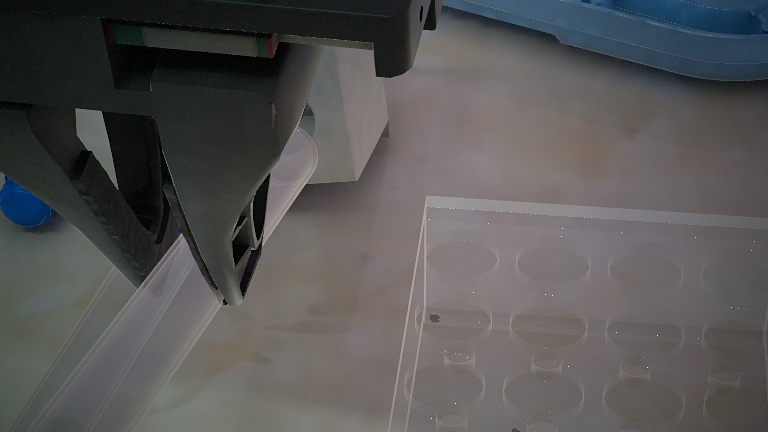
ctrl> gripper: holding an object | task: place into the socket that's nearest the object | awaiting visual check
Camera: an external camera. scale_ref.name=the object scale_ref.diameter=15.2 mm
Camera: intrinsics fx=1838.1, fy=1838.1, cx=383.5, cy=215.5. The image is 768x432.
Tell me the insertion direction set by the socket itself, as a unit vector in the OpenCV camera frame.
[0.19, -0.41, 0.89]

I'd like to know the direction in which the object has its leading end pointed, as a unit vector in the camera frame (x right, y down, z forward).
[0.19, -0.36, 0.91]

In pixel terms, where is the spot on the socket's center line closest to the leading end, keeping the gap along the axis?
(271, 134)

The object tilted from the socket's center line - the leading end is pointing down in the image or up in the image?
Down

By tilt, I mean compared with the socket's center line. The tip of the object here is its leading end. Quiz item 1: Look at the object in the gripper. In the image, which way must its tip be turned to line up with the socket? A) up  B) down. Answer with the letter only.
A

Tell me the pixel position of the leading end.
(285, 154)

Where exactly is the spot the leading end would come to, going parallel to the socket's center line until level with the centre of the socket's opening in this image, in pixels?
(293, 141)

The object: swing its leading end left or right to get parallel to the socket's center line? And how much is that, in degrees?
0 degrees

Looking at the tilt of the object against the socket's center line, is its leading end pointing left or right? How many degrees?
0 degrees

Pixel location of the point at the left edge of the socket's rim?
(244, 119)

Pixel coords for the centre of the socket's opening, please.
(279, 121)

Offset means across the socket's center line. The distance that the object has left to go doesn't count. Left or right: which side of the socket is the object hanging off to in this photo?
right

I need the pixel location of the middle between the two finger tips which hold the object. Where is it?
(200, 275)

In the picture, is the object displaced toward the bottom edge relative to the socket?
Yes

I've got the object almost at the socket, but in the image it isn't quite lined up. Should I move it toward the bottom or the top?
top
